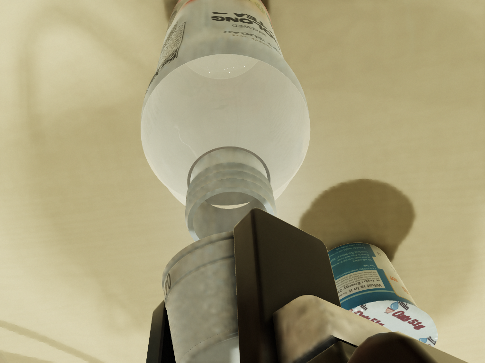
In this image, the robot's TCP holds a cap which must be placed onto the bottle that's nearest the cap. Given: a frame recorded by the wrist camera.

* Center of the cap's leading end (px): (228, 271)
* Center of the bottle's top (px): (231, 222)
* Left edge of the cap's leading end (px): (162, 283)
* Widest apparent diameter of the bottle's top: 88 px
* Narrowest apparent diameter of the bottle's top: 69 px
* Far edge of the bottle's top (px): (232, 255)
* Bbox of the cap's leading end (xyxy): [161, 229, 292, 306]
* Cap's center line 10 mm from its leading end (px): (236, 307)
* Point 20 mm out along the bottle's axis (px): (234, 273)
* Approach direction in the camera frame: [-0.06, -0.55, 0.84]
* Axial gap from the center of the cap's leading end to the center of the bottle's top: 0.0208 m
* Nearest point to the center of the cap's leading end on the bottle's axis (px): (234, 275)
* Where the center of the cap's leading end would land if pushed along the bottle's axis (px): (226, 219)
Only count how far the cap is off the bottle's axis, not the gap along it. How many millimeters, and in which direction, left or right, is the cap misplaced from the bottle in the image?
1.4 mm, left
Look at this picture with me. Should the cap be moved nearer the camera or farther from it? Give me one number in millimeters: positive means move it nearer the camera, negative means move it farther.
-1.4 mm
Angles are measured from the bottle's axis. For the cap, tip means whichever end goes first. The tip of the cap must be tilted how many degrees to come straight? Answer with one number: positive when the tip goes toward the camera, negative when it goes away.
-13°
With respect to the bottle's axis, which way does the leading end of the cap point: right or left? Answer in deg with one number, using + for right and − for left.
-8
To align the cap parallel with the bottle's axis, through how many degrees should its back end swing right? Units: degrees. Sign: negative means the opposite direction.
-8
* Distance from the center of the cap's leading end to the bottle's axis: 0.0020 m
